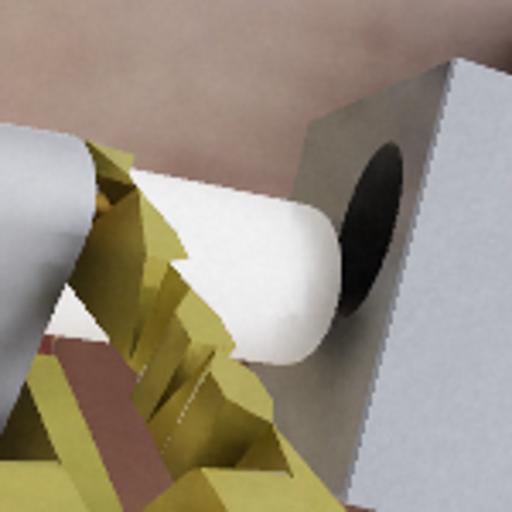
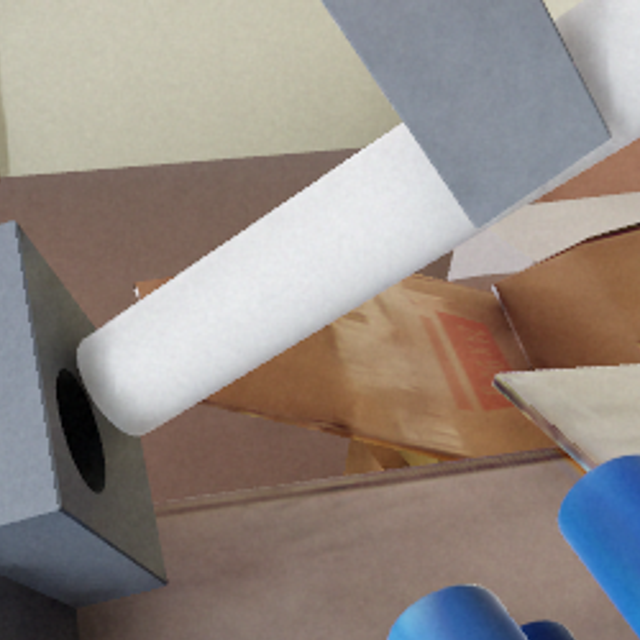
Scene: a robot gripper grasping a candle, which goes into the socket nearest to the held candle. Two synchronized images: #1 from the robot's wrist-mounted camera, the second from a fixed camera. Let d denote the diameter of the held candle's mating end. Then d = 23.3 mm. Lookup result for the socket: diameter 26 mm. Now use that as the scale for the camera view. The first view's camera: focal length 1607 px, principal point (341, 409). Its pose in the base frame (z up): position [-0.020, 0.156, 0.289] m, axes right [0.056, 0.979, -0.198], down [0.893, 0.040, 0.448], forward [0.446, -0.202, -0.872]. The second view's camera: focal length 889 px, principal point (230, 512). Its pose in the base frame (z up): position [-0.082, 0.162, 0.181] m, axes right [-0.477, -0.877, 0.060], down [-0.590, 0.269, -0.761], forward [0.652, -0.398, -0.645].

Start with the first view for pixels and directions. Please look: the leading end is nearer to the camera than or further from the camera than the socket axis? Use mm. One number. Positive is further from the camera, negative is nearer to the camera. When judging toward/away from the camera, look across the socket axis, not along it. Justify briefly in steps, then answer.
The first view: leading end at (297, 285), socket at (366, 229)
The second view: leading end at (112, 388), socket at (82, 431)
Let g be the gap along the axis, d the offset away from the first view's camera, and s the offset downward in the first view
s ≈ 10.5 mm
In the first view it looks 7.3 mm out along the axis: 0.96 g + 0.28 d - 0.01 s = 7.3
In the second view it looks -6.9 mm across the axis (down is positive): 0.53 d - 0.85 s = -6.9
Solving: g = 6.6 mm, d = 3.8 mm
=> +3.8

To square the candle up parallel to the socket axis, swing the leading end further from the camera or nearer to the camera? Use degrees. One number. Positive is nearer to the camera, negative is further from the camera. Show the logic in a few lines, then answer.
If it were straight, the candle would be seen about 75° from end-on
It's seen about 56° from end-on
Its back end leans 75 - 56 = 19° nearer to the camera, so its leading end points further from the camera
=> +19

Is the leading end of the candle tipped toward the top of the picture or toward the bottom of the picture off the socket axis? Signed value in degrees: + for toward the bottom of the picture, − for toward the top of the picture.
-4
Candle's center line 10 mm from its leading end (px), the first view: (239, 276)
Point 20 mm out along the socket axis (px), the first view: (234, 191)
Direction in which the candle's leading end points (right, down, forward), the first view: [0.80, 0.09, 0.59]
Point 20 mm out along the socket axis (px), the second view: (175, 405)
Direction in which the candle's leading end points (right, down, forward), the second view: [-0.81, 0.43, 0.39]
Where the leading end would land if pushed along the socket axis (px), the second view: (83, 396)
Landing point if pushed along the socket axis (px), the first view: (339, 297)

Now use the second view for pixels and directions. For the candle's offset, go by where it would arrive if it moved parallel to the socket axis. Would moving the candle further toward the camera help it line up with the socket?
Yes

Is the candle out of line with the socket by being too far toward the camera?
No

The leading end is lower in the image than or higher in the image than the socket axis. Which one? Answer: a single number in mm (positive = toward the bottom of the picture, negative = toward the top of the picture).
-6.7

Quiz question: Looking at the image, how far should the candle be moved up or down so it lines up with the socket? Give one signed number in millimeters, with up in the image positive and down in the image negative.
-6.7 mm
